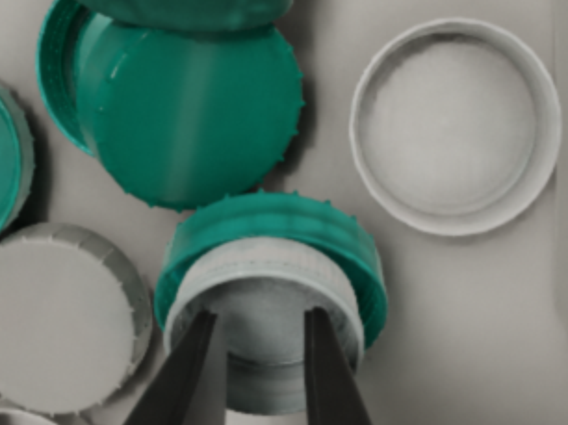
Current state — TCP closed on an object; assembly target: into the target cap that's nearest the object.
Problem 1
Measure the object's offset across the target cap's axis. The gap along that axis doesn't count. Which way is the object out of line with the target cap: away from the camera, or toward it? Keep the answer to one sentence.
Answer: It is out of line toward the camera.
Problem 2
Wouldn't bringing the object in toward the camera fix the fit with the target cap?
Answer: No
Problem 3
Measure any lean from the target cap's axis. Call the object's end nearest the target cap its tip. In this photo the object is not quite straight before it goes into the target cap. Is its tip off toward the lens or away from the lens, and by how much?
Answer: Away from the lens, 11°
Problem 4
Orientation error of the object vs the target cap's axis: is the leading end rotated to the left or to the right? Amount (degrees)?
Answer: right, 1 degree
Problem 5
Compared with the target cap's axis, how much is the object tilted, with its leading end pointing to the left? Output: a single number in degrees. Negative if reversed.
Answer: -1
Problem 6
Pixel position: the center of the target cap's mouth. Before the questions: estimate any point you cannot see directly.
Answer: x=269, y=316
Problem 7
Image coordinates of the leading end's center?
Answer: x=267, y=302
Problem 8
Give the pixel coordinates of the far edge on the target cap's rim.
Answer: x=266, y=376
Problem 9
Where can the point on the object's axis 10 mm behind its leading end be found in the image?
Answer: x=263, y=350
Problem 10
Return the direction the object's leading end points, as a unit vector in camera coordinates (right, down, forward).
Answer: [0.09, -0.63, 0.77]
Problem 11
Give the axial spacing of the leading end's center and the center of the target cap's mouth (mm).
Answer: 10.7 mm
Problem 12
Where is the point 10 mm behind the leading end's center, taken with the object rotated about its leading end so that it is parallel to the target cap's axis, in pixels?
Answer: x=264, y=359
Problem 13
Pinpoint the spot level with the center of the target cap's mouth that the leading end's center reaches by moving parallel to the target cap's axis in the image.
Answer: x=269, y=248
